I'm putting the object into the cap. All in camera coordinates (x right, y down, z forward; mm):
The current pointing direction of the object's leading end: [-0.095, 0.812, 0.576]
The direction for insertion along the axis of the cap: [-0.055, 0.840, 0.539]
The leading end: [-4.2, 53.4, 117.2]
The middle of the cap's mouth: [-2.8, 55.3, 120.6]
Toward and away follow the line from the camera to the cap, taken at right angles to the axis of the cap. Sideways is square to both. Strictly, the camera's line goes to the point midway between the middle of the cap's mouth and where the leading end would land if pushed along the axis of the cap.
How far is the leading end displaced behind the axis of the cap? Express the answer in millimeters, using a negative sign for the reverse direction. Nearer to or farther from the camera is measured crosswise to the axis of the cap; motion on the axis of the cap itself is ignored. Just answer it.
-2
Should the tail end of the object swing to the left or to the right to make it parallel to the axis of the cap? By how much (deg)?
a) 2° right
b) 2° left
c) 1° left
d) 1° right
b
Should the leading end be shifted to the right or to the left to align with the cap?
right
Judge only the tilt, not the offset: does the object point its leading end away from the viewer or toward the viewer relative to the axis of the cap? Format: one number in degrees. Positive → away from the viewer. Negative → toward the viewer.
3
